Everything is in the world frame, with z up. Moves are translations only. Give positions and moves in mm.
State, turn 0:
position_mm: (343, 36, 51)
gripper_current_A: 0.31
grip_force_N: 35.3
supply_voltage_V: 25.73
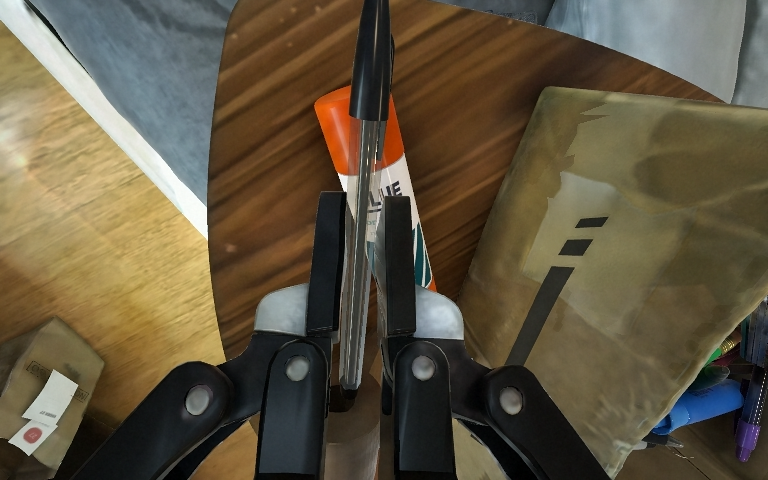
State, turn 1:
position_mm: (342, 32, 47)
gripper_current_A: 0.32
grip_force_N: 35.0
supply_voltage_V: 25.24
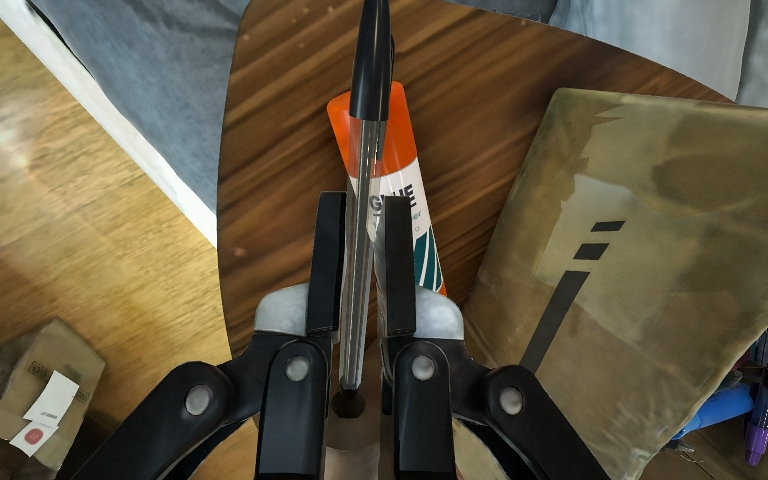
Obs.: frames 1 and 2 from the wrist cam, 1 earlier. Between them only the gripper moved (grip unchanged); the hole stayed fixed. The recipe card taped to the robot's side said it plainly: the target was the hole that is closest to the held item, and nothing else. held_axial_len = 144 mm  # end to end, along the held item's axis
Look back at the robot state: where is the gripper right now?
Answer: (342, 32, 47)

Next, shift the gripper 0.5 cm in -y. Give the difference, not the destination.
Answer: (0, -5, 0)

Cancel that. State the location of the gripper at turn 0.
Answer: (343, 36, 51)
